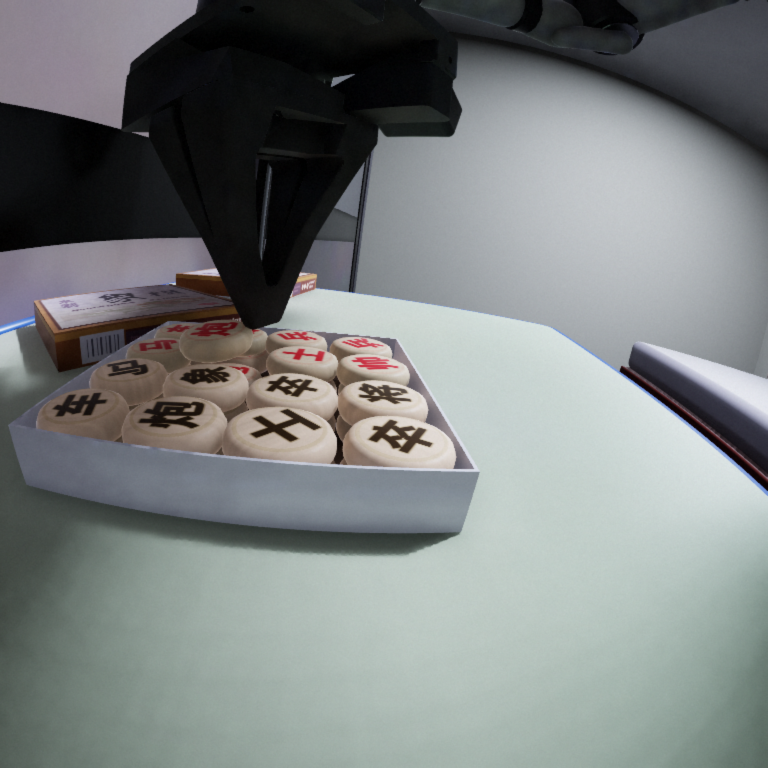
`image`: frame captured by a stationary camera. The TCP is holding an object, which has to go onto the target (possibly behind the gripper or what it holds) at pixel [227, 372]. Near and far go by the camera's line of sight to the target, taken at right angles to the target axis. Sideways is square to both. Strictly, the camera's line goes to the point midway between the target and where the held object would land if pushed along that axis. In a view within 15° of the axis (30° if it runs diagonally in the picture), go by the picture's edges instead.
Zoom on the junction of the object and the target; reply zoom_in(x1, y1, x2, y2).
zoom_in(130, 280, 300, 450)
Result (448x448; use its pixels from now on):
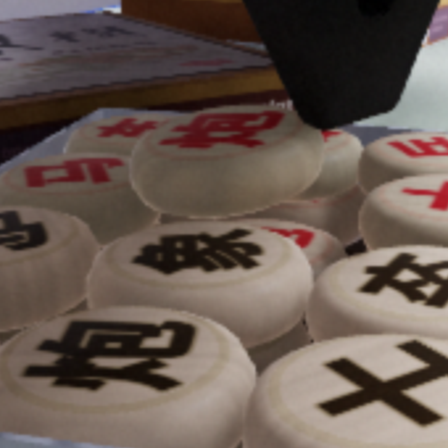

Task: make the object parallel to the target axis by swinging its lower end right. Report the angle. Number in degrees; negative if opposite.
-6.9

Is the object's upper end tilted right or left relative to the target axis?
Left

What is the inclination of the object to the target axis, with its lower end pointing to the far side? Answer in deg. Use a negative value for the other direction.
+4.5

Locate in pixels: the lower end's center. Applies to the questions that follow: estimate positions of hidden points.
(230,186)

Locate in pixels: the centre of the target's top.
(257,242)

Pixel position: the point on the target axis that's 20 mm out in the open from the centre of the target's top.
(258,101)

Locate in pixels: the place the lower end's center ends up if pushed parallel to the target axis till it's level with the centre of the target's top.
(230,248)
